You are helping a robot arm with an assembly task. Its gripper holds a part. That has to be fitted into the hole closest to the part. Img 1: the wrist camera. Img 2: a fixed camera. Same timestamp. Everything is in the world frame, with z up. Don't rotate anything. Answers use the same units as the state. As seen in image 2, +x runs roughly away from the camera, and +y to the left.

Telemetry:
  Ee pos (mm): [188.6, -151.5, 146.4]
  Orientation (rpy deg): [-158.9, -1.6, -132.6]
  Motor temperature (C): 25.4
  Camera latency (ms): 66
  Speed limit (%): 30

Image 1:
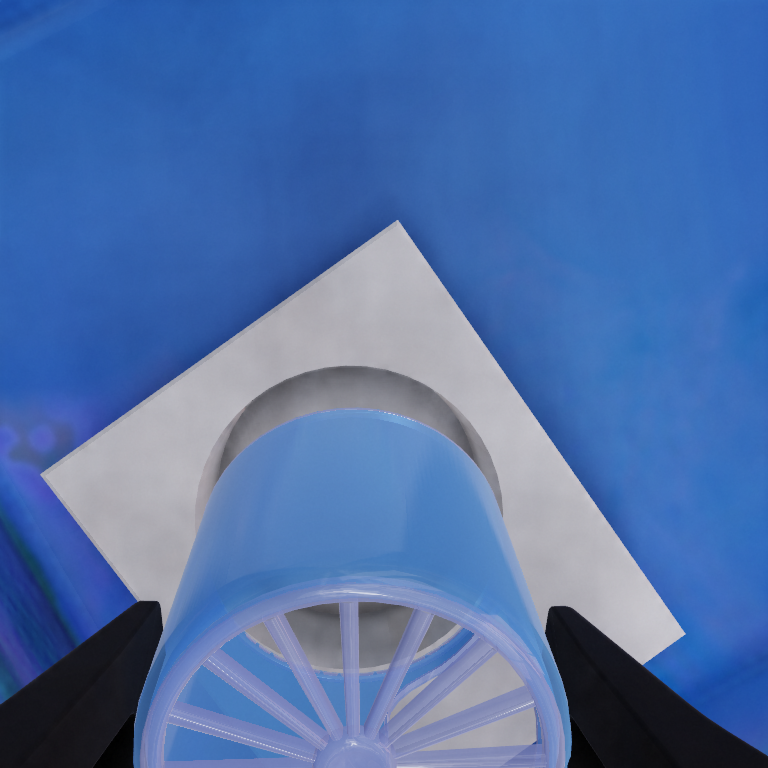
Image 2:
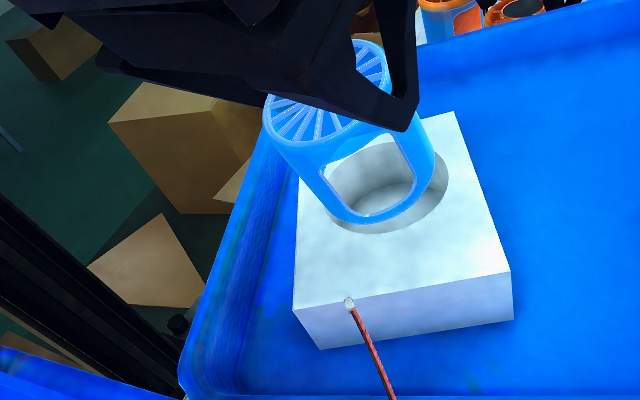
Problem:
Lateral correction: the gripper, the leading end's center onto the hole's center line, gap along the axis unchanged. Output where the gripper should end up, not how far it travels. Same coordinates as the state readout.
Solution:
[191.0, -153.3, 146.4]
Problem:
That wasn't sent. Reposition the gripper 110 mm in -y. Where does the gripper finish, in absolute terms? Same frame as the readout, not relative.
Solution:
[188.6, -261.5, 146.4]
